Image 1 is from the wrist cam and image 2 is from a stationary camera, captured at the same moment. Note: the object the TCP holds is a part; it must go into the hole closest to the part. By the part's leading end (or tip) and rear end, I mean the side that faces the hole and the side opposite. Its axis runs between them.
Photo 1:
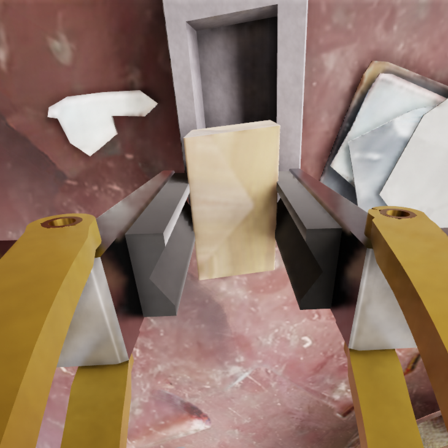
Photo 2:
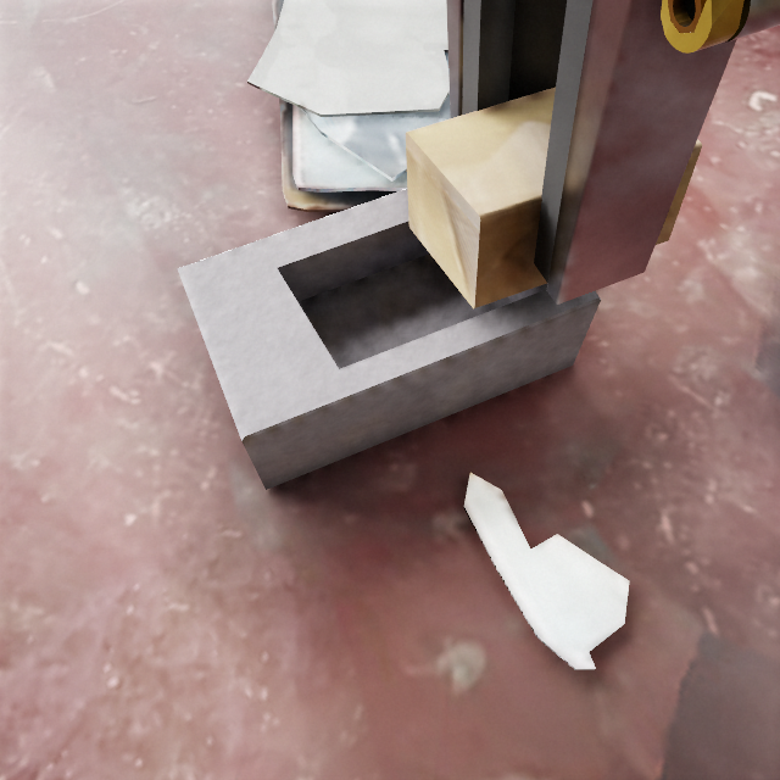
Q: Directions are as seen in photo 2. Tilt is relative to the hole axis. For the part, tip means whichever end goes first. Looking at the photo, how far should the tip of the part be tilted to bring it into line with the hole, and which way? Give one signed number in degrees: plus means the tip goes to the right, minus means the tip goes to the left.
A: -3°

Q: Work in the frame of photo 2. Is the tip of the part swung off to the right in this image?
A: Yes.

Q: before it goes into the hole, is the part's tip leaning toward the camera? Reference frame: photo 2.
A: yes

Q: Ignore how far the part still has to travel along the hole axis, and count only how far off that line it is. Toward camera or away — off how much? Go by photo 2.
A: 15.5 mm away from the camera.

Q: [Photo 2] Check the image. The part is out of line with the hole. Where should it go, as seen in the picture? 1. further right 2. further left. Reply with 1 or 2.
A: 2

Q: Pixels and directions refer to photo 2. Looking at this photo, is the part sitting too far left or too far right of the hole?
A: It's sitting too far right.

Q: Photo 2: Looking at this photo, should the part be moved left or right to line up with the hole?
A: It should be moved left.
